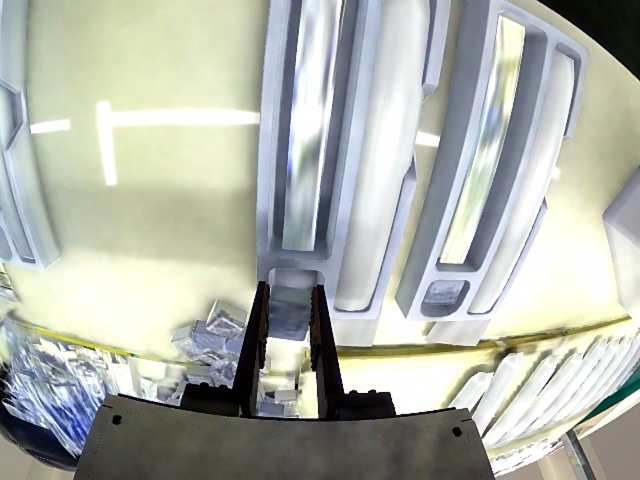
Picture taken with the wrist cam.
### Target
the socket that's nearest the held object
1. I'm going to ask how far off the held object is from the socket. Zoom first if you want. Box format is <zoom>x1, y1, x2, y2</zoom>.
<zoom>240, 230, 360, 350</zoom>
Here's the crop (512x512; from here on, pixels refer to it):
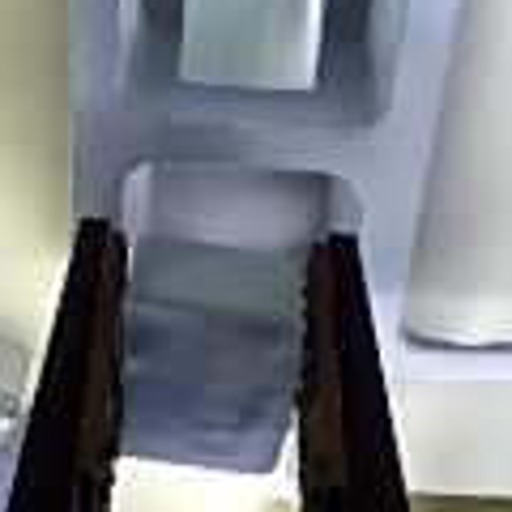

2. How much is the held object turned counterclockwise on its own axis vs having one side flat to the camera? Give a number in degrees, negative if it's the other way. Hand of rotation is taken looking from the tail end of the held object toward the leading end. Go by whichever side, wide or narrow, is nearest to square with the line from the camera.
-8

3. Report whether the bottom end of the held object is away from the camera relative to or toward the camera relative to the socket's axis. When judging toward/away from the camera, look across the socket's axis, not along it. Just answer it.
away

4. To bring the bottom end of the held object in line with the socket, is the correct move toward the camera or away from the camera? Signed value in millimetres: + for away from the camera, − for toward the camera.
-2.0

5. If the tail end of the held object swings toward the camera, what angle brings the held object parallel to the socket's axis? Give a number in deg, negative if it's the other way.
-4

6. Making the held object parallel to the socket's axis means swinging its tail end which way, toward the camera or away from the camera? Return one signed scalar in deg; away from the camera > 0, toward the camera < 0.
+4

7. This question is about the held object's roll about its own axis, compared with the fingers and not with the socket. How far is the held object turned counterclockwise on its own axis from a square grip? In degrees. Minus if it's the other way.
-7

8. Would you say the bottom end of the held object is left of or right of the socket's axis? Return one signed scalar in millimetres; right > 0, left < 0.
-4.3

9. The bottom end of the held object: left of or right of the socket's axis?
left
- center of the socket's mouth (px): (237, 256)
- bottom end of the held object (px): (207, 320)
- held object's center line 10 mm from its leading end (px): (205, 363)
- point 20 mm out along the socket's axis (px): (234, 343)
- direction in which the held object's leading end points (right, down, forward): [-0.05, -0.47, 0.88]
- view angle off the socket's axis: 41 deg
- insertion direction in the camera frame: [-0.04, -0.52, 0.85]
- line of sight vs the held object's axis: 40 deg
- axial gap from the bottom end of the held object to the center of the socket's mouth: 13.1 mm
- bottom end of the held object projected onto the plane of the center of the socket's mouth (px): (210, 264)
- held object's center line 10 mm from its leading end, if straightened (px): (204, 366)
